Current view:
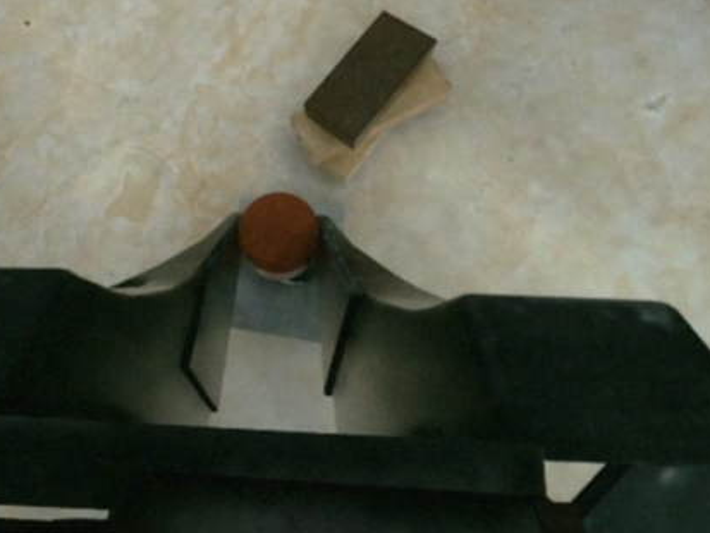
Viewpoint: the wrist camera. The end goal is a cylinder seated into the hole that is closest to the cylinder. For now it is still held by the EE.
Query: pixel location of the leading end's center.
(279, 245)

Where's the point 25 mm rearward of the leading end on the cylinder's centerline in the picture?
(278, 233)

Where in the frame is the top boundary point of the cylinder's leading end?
(279, 212)

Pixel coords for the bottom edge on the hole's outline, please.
(292, 284)

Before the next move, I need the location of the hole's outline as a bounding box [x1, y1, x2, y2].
[259, 215, 326, 284]

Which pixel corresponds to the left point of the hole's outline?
(259, 249)

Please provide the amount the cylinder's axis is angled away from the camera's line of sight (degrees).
10.3 degrees

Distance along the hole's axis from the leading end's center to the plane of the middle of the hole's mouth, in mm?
Unclear from nearly end-on: roughly 0 to 14 mm. A side view would help.

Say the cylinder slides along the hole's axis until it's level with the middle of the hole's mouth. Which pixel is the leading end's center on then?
(283, 246)

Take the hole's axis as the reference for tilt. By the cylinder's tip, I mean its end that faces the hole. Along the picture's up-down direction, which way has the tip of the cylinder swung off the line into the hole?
Downward

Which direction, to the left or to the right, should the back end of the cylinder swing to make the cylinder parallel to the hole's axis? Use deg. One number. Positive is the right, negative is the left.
-9.5
